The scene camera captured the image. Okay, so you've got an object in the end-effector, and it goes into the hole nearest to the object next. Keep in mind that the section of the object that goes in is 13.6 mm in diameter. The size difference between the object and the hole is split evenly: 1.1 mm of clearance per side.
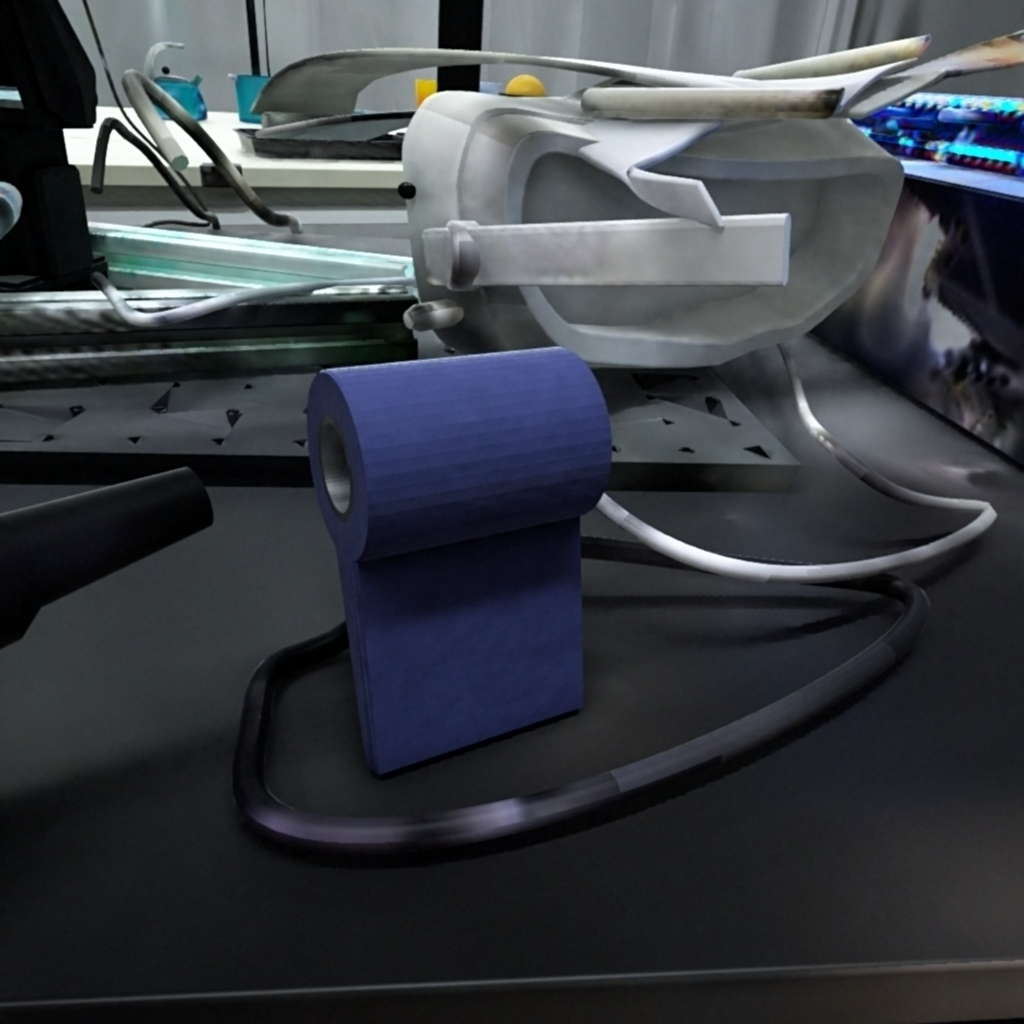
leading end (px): (198, 496)
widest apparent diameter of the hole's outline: 91 px
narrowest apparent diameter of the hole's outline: 25 px
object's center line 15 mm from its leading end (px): (101, 533)
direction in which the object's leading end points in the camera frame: [0.72, -0.37, 0.59]
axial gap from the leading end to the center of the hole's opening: 23.2 mm
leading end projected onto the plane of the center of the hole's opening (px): (340, 474)
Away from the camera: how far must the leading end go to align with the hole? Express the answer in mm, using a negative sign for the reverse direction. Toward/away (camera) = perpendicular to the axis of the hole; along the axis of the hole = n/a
2.9
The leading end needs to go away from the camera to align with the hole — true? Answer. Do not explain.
yes
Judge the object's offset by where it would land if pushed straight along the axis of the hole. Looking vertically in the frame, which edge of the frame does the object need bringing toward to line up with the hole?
The top edge
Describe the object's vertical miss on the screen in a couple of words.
Too far down
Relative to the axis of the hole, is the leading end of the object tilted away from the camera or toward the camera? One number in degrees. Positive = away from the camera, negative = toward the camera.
11
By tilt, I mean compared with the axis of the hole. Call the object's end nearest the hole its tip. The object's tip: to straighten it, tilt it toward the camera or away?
Toward, by 11°.
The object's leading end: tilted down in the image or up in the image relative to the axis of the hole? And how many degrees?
12 deg up
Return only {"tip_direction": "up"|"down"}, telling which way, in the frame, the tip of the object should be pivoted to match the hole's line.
{"tip_direction": "down"}
